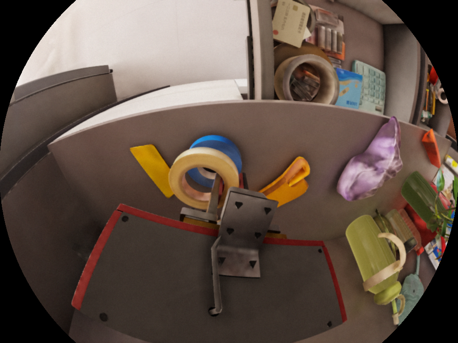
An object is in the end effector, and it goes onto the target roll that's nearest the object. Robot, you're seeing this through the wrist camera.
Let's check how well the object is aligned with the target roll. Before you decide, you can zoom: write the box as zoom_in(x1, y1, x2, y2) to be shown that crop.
zoom_in(150, 70, 290, 210)
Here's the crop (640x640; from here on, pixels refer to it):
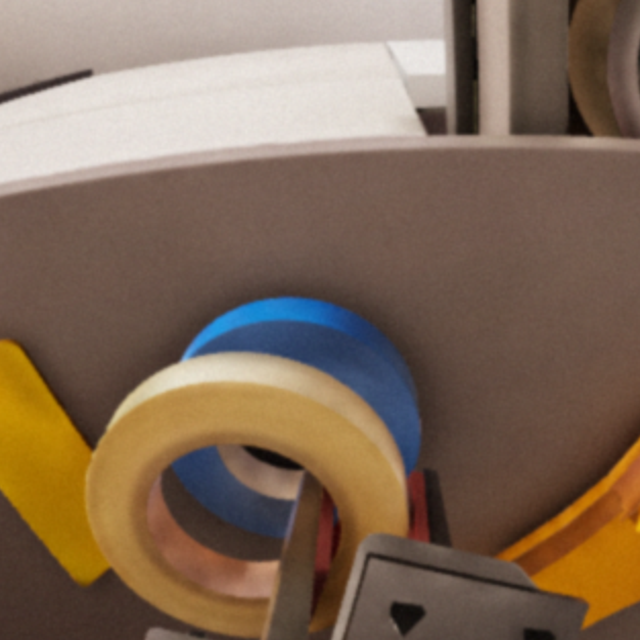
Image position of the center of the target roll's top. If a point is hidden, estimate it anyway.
(289, 440)
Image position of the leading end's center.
(250, 492)
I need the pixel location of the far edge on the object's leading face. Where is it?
(231, 598)
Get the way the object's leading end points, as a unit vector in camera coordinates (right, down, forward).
[0.02, -0.57, 0.82]
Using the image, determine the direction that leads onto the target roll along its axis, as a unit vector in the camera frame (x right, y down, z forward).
[0.01, -0.57, 0.82]
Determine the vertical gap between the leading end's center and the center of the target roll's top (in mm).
30.3
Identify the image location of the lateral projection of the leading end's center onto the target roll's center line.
(277, 510)
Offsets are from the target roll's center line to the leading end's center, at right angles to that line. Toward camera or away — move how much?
3.8 mm away from the camera.
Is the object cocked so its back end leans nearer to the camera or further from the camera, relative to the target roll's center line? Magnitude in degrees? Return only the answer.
1° nearer
